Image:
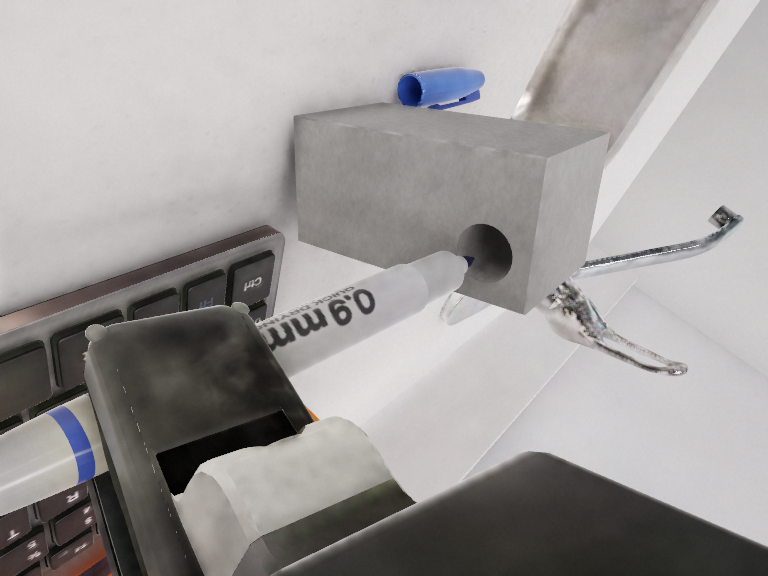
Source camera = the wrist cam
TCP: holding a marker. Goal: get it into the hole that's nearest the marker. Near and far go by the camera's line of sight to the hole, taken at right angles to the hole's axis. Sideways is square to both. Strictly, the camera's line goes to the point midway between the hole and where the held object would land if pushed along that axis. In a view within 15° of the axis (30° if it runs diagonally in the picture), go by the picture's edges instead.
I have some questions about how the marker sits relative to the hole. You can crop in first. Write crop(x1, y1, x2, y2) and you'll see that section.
crop(370, 180, 560, 370)
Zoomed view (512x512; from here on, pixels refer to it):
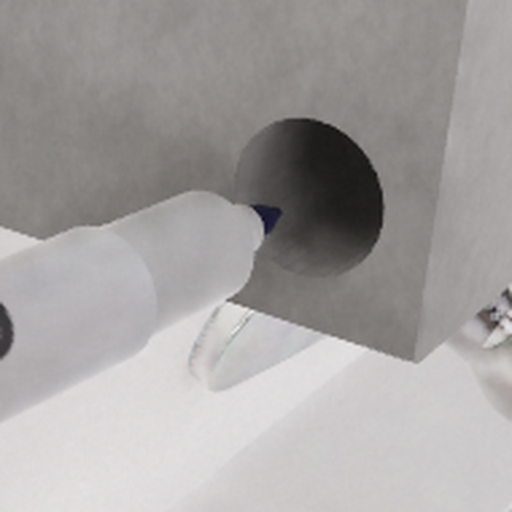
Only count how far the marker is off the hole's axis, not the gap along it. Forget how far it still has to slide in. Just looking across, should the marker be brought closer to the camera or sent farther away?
farther away
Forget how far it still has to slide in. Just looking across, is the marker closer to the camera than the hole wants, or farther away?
closer
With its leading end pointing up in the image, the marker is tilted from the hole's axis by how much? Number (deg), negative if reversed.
-3.3
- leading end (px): (279, 211)
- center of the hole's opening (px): (306, 198)
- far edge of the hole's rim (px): (247, 233)
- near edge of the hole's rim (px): (370, 161)
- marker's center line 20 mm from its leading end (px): (165, 264)
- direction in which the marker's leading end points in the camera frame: [0.62, -0.27, 0.74]
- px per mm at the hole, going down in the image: 9.8
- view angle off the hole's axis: 33.1°
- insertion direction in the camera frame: [0.60, -0.33, 0.73]
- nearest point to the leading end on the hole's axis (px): (267, 222)
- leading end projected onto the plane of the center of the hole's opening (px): (318, 188)
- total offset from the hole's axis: 2 mm
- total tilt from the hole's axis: 3.5°
